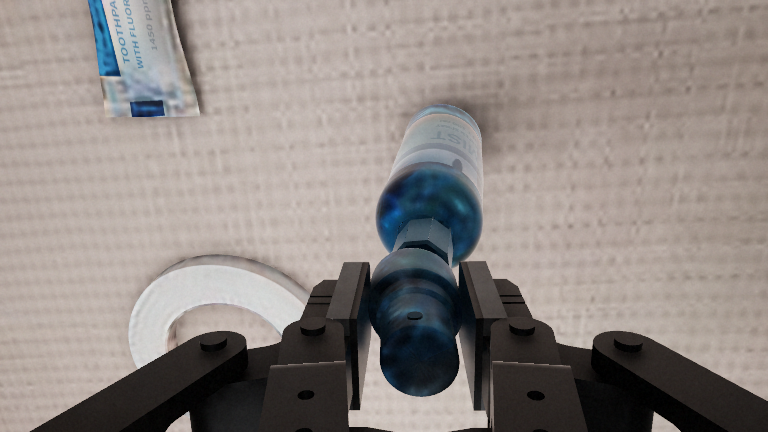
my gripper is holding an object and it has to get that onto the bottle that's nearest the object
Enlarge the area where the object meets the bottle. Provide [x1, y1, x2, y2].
[240, 192, 480, 432]
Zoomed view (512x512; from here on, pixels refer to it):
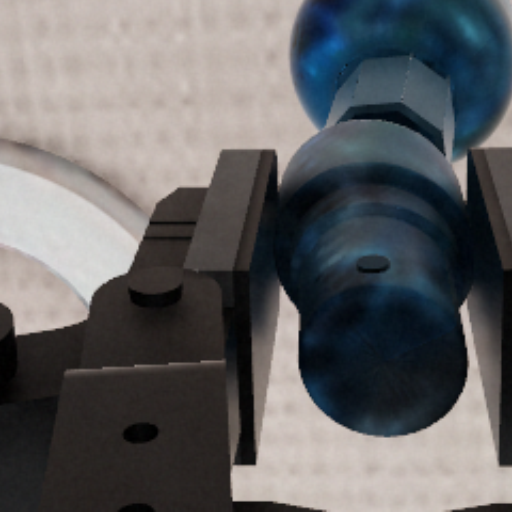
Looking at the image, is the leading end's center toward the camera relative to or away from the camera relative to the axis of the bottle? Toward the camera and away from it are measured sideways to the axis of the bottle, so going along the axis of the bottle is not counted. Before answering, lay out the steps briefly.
Leading end at [370, 203], bottle at [384, 160]
Gap along the axis ≈ 15.2 mm
Pushed straight on, it lands at [381, 149]
Its miss has a component of 10.3 px toward the camera
Scale that way ≈ 6.1 px/mm
Offset = 10.3 / 6.1 = 1.7 mm
Final answer: toward
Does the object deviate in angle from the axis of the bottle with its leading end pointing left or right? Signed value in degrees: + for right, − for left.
-5
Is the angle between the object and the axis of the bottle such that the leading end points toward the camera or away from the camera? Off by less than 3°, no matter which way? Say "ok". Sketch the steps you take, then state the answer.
If it were straight, the object would be seen about 31° from end-on
It's seen about 22° from end-on
Its tail end leans 31 - 22 = 9° toward the camera, so its leading end points away from the camera
Final answer: away
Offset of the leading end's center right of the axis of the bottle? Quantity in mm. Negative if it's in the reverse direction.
-0.7
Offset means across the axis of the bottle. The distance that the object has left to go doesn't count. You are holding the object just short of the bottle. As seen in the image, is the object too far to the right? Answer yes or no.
No
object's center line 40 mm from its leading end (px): [372, 353]
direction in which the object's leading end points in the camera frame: [0.04, -0.27, 0.96]
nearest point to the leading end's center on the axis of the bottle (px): [374, 215]
